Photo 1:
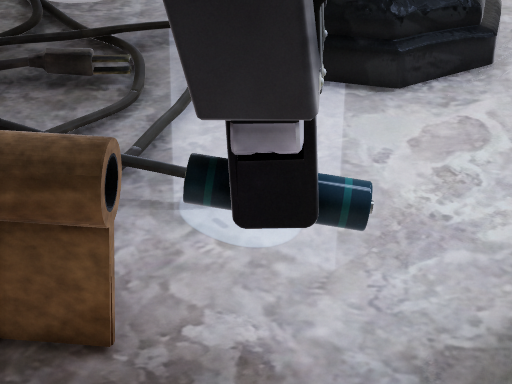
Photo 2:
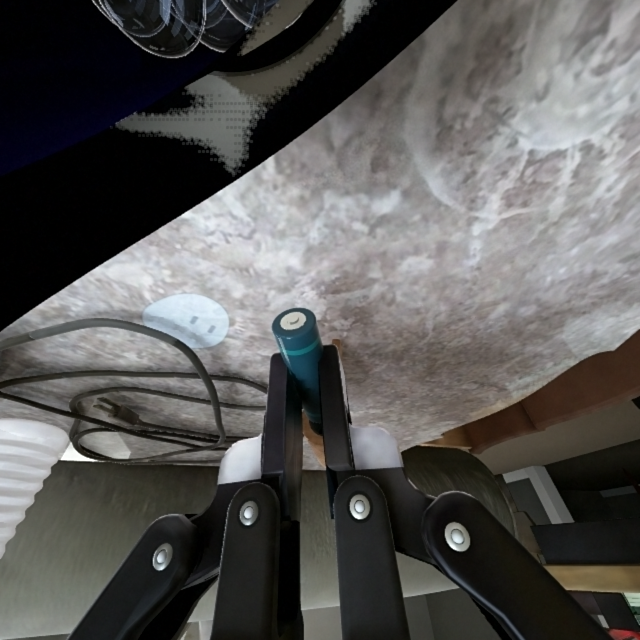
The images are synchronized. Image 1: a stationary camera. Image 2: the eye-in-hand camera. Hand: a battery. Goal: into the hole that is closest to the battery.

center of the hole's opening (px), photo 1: (111, 182)
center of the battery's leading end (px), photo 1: (185, 177)
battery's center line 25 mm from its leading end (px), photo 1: (278, 192)
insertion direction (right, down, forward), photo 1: [-0.99, -0.06, 0.09]
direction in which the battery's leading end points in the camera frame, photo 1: [-0.99, -0.16, 0.00]
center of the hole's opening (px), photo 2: (325, 419)
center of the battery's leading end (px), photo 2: (320, 408)
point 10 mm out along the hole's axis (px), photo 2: (322, 410)
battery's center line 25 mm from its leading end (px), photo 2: (309, 371)
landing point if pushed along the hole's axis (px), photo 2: (326, 426)
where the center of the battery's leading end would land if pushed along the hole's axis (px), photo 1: (110, 172)

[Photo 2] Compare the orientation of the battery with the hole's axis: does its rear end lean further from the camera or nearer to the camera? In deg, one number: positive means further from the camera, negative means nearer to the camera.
7

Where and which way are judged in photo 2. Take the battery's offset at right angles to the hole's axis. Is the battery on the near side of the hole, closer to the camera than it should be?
Yes

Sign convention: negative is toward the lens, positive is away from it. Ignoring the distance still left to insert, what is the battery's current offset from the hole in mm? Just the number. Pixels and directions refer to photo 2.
-3.4
